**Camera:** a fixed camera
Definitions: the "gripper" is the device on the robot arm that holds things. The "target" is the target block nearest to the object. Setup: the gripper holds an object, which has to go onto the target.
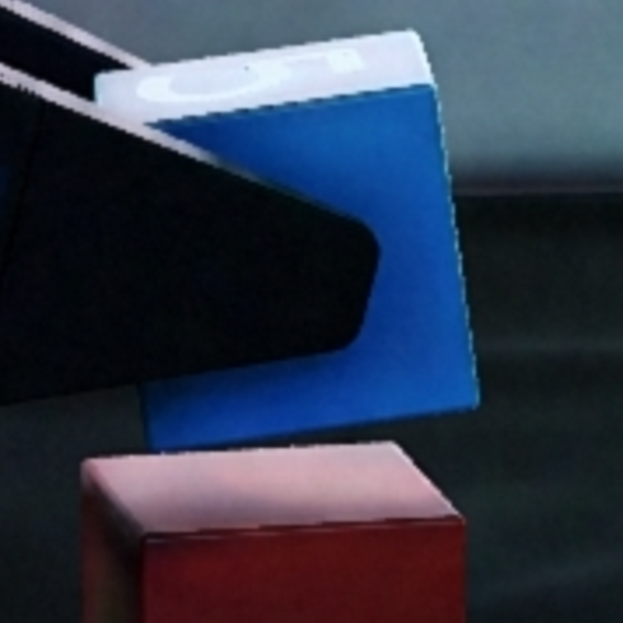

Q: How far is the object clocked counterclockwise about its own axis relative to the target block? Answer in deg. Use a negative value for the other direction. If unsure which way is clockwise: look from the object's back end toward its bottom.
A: -9.3
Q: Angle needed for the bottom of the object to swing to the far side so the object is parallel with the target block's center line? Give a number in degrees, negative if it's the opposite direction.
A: 1.5
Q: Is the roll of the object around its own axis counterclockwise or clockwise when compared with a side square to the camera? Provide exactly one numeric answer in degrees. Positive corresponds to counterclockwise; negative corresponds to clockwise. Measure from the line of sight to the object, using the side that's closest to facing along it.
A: 0.7
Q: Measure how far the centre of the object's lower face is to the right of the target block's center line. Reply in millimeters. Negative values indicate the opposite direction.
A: 3.3
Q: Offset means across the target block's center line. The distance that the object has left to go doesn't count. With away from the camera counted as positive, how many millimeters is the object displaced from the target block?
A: -3.4 mm
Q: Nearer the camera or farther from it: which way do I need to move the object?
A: Farther from it.
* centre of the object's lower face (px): (307, 399)
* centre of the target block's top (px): (270, 485)
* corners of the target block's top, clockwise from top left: (77, 454), (397, 438), (469, 518), (138, 535)
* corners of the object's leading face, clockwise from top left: (139, 388), (461, 342), (481, 410), (147, 458)
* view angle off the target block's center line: 75.6 degrees
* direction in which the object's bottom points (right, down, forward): [0.12, 0.96, 0.25]
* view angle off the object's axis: 77.8 degrees
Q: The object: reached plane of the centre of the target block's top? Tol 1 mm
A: no
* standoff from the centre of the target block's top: 9.0 mm
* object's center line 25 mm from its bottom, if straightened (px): (307, 129)
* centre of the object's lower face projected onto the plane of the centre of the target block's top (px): (307, 495)
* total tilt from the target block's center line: 8.0 degrees
